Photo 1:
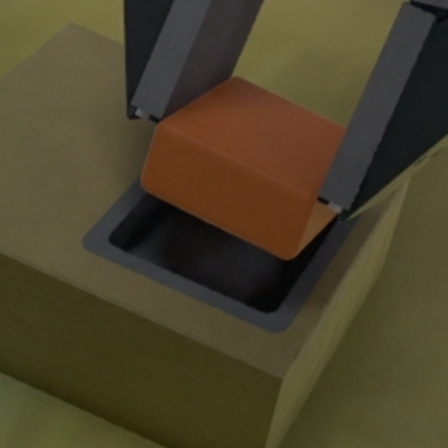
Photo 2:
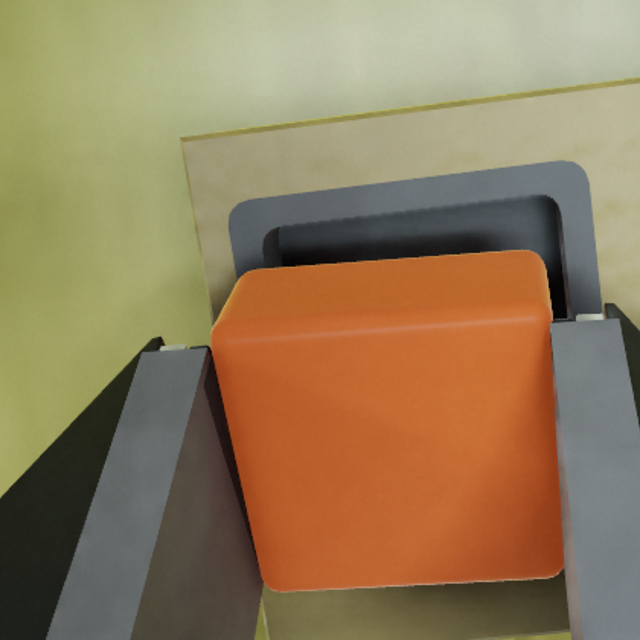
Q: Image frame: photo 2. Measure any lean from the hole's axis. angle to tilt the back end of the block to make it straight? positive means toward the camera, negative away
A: +14°
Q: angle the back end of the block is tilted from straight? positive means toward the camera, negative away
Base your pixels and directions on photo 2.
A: -14°
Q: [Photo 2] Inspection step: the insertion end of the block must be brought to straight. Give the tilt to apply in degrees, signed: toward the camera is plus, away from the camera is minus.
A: -14°
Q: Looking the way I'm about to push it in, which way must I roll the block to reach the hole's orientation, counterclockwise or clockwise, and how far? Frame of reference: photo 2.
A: Counterclockwise, 2°.
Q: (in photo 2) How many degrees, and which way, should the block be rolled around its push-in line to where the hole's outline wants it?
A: 2° counterclockwise.
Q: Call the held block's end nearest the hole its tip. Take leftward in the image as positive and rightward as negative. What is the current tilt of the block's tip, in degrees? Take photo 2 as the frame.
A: 3°
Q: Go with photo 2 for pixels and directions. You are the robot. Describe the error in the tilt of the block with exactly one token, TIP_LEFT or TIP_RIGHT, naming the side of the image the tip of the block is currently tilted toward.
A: TIP_LEFT
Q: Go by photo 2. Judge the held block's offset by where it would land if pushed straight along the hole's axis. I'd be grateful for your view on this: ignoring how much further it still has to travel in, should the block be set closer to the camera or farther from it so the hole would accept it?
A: closer
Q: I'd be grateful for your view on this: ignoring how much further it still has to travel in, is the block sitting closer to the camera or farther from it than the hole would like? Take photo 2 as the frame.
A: farther
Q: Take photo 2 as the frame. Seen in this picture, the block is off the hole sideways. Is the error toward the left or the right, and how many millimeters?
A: Toward the left, 1.6 mm
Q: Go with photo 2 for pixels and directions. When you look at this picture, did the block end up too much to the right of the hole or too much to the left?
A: left
